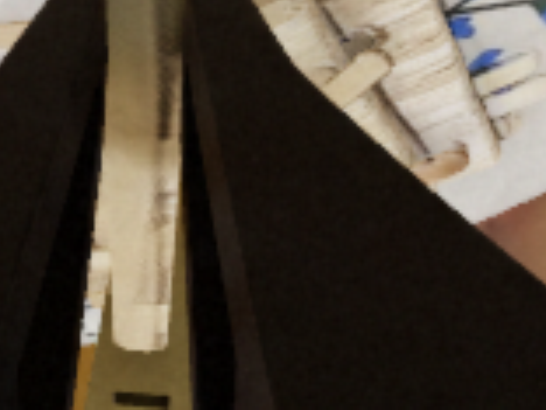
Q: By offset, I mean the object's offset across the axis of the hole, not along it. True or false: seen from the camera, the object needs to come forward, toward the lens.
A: True
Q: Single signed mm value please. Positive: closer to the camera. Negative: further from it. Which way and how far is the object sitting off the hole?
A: -2.9
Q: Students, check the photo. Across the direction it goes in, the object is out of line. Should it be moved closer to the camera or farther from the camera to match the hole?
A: Closer
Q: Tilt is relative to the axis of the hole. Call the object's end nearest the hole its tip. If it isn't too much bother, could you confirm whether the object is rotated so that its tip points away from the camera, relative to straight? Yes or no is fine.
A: Yes
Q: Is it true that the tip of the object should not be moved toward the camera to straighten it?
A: No
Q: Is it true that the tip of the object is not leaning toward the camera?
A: Yes
